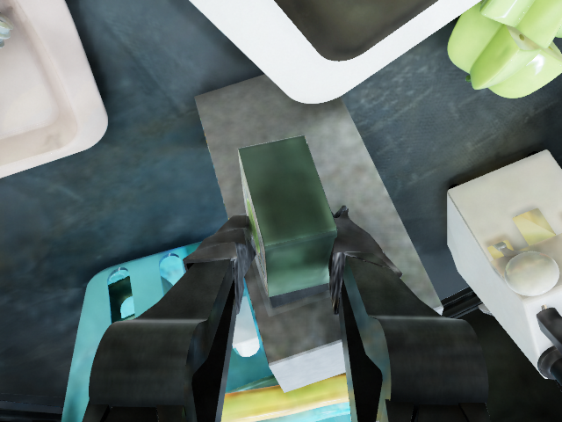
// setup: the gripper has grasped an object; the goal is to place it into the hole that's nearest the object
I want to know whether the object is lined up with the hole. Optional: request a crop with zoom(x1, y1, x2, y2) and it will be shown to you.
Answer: zoom(170, 160, 390, 380)
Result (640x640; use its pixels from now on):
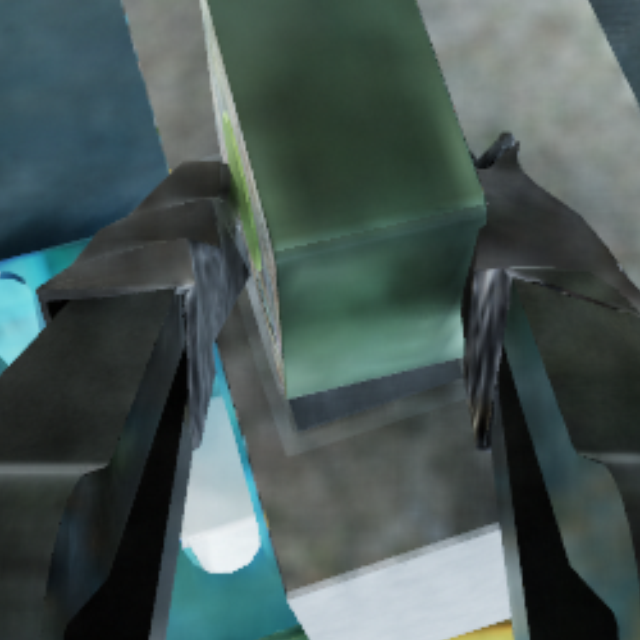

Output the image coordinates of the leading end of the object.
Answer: [336, 246]

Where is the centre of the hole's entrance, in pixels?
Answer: [338, 267]

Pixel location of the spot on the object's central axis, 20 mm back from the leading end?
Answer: [335, 163]

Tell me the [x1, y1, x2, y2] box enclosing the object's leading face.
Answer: [218, 104, 464, 404]

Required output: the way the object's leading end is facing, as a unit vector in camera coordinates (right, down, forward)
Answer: [0.01, 0.52, 0.86]

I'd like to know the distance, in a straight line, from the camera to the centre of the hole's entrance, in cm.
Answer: 20.1 cm

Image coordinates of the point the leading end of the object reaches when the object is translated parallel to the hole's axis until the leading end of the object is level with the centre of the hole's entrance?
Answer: [341, 265]

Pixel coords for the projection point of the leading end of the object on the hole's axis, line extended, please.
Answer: [332, 248]

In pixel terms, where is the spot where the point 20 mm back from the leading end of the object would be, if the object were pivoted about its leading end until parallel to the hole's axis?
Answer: [312, 164]

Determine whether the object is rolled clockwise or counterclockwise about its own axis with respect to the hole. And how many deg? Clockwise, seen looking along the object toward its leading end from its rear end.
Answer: 2° clockwise

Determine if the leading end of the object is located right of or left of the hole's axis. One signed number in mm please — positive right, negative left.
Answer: +0.5

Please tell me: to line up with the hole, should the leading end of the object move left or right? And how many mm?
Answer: 0.5 mm left

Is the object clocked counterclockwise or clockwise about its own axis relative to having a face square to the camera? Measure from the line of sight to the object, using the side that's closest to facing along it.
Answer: counterclockwise

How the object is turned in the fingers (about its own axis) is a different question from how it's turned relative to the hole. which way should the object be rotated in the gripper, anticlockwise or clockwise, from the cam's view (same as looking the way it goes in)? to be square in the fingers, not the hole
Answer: clockwise

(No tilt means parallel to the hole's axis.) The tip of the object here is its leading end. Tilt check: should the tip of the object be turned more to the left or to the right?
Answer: right
